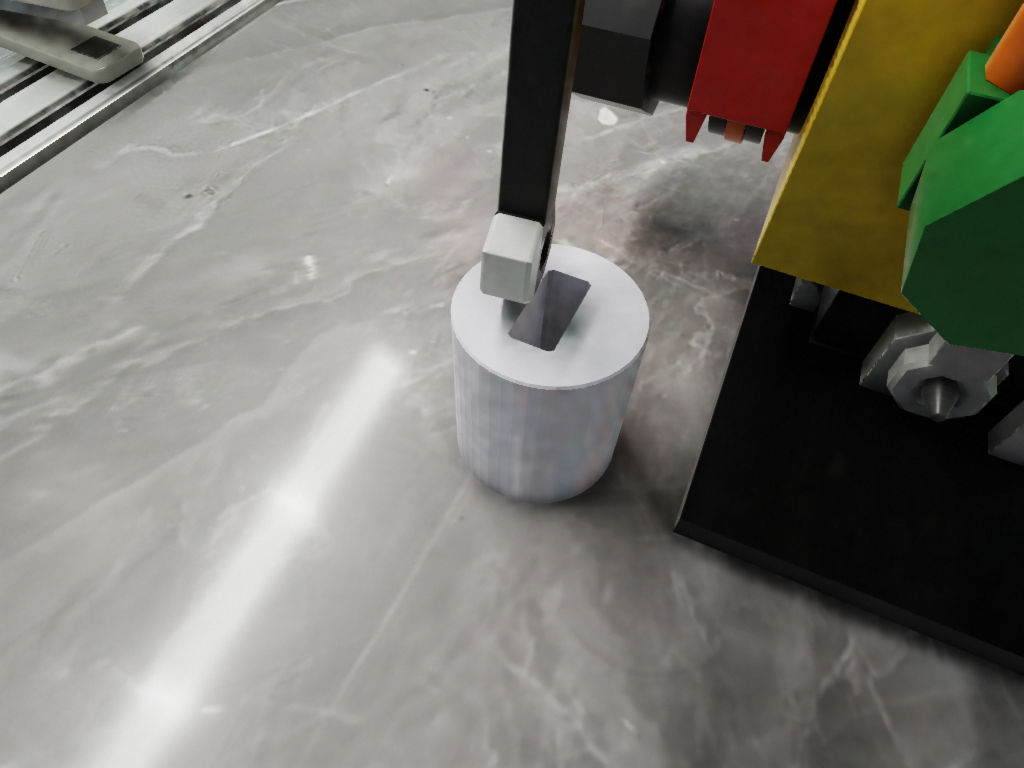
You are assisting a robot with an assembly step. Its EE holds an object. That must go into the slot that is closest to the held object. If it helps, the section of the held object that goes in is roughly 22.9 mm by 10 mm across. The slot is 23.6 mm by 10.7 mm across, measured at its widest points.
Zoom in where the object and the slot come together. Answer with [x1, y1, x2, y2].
[230, 0, 690, 460]
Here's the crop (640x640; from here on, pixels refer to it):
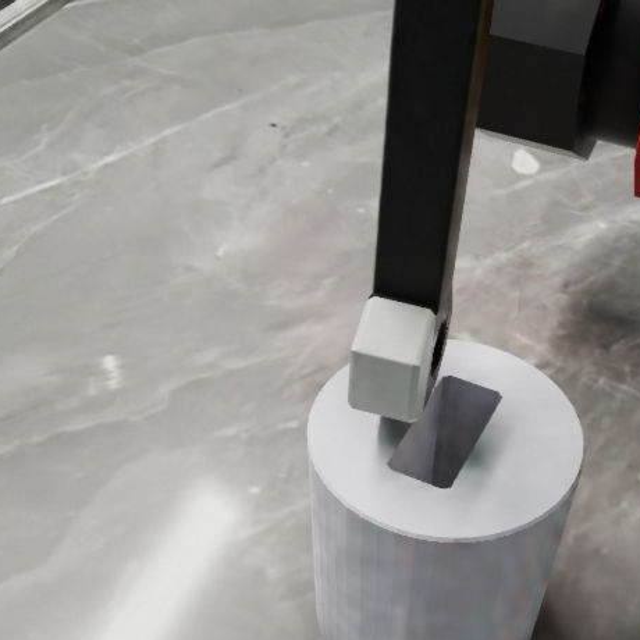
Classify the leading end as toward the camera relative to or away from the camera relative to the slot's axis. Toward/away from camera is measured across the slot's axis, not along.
Away
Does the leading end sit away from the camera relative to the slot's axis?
Yes
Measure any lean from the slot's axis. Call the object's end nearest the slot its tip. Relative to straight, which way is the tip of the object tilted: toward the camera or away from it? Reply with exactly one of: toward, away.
toward
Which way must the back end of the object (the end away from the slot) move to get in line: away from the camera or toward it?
Toward it
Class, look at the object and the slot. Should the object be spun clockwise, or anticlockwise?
clockwise
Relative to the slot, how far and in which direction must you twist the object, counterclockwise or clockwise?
Twist it 9° clockwise.
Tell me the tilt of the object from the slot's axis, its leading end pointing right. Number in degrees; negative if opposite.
-2
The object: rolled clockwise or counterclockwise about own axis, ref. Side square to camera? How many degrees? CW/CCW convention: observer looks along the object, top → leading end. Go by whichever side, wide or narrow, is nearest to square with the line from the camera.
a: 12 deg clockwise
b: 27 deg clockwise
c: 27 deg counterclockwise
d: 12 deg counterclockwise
a
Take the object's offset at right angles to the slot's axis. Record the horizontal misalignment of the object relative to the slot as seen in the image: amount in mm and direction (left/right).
8.2 mm left
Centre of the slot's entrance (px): (446, 429)
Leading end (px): (397, 395)
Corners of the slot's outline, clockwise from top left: (445, 373), (504, 394), (448, 491), (384, 467)
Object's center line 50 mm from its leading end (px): (435, 55)
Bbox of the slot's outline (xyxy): [384, 373, 504, 491]
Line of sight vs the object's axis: 52 deg
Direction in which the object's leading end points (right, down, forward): [-0.08, 0.68, 0.73]
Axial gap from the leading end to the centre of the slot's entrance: 4.2 mm
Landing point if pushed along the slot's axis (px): (396, 414)
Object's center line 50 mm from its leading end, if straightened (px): (416, 72)
